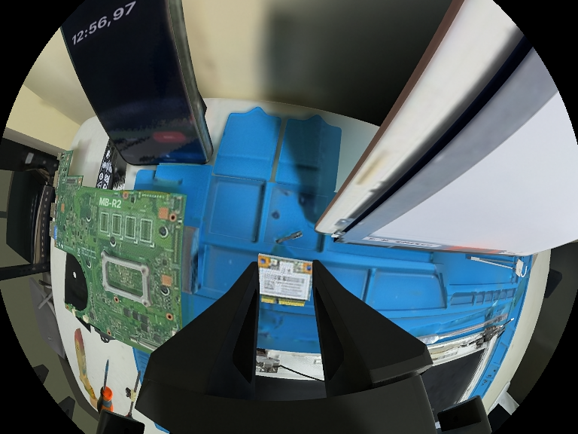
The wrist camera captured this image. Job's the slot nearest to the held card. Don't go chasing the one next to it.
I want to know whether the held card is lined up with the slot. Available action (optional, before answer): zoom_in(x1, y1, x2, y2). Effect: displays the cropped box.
zoom_in(100, 70, 440, 410)
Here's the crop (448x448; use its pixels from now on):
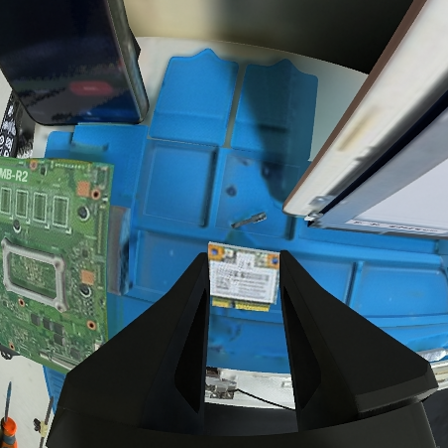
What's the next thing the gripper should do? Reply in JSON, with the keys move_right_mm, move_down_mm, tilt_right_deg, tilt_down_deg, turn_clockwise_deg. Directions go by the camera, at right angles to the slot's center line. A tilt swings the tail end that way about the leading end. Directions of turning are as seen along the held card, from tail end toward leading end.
{"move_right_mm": 0.2, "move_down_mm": 3.8, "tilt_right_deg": 0, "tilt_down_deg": -10, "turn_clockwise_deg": 0}
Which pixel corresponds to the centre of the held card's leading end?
[242, 277]
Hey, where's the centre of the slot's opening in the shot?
[243, 279]
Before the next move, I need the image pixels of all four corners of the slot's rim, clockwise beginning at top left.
[138, 229], [356, 261], [344, 317], [132, 287]
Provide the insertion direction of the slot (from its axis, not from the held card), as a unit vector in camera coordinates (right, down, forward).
[-0.01, 0.05, 1.00]
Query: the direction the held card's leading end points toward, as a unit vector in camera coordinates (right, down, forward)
[-0.02, -0.13, 0.99]
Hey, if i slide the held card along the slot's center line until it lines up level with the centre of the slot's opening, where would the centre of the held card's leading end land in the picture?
[243, 272]
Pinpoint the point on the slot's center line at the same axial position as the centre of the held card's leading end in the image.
[243, 285]
